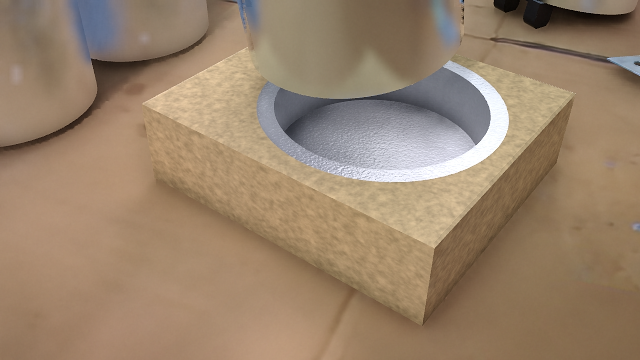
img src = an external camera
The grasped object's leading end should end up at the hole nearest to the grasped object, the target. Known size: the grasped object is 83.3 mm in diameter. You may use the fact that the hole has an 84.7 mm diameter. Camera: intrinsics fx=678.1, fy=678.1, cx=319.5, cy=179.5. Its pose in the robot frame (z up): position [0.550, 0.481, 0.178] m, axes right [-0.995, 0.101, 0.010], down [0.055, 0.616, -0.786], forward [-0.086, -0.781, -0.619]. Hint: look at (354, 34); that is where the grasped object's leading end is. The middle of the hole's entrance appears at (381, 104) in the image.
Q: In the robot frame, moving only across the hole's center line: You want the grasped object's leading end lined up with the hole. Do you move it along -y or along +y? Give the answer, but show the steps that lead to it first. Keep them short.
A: Move right ≈ 12.1 mm, along [-0.98, 0.19, 0.00]
Move to the far side ≈ -13.8 mm, along [-0.19, -0.98, 0.00]
y: 12.1 × 0.19 + -13.8 × -0.98 = 15.8 mm
Answer: +y
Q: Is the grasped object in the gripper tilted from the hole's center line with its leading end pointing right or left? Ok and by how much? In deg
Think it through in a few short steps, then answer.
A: Leading end at (354, 34)
10 mm back along its center line: (352, 11)
If it were straight, that would be at (355, 10)
The difference has a component of 3.4 px left
At about 2.63 px/mm, that's 3.4 / 2.63 = 1.3 mm
Its tail end leans asin(1.3 / 10) = 7° that way, so its leading end points right
Answer: 7° right
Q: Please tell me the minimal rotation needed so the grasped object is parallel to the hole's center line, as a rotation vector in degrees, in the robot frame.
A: [5, -9, 0]
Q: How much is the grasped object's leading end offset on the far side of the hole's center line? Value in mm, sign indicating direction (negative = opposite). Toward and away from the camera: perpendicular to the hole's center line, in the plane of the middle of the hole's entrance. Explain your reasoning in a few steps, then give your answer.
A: Leading end at (354, 34), hole at (381, 104)
Gap along the axis ≈ 22.9 mm
Pushed straight in, it lands at (352, 85)
Its miss has a component of 17.7 px to the far side
Scale that way ≈ 1.29 px/mm
Offset = 17.7 / 1.29 = 13.7 mm
Answer: 13.7
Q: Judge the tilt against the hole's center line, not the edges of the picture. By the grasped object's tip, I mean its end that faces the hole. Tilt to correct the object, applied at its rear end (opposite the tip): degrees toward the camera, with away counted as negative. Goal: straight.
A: -6°
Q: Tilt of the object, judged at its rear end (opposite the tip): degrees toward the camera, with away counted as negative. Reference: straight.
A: 6°
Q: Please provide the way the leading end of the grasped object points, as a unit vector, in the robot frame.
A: [-0.15, -0.08, -0.99]
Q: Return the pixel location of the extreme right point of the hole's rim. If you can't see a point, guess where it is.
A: (490, 110)
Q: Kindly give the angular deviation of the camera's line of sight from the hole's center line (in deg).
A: 58
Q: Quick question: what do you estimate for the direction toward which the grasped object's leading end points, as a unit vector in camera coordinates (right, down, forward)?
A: [0.13, 0.72, 0.68]
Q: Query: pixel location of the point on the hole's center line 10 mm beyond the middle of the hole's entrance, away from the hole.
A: (383, 82)
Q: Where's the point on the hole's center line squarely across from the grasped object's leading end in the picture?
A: (385, 52)
